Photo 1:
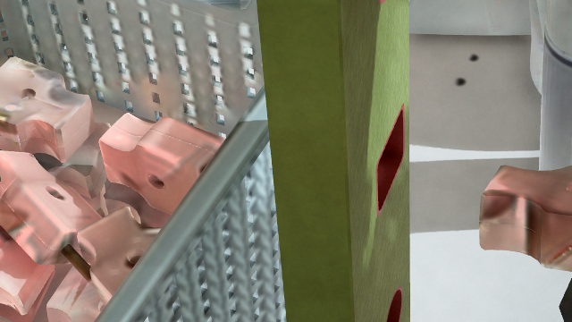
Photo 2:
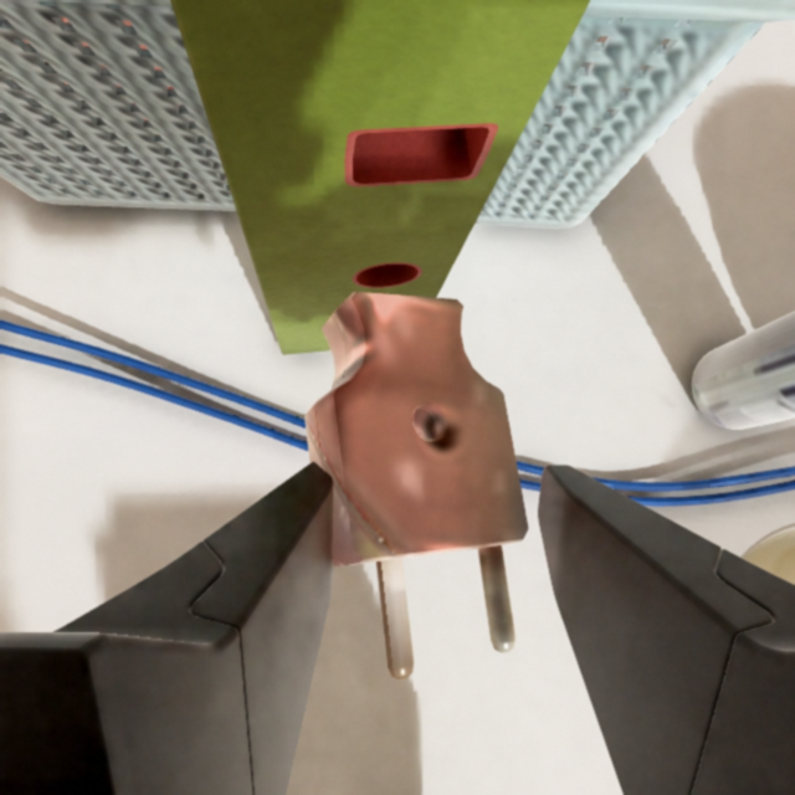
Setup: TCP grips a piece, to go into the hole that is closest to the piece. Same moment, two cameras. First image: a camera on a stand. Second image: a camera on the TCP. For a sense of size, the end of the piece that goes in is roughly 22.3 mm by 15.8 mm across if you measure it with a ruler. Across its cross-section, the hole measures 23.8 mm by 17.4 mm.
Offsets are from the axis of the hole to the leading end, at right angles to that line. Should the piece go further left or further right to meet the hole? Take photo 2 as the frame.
right

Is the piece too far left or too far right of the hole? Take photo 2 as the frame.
left

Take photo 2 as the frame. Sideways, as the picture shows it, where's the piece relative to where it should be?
Too far left

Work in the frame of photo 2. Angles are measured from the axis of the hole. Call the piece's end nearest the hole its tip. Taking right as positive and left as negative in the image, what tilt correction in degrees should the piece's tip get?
2°

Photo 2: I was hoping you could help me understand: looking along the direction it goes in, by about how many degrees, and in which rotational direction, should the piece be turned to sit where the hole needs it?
20° counterclockwise

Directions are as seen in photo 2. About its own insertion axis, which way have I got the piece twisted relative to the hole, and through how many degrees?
Clockwise, through 20 degrees.

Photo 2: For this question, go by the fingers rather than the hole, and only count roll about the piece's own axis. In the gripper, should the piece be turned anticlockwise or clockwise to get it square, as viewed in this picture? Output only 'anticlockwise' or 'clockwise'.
anticlockwise

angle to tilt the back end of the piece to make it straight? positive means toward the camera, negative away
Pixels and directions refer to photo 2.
-7°

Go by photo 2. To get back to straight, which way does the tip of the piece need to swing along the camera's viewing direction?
Toward the camera
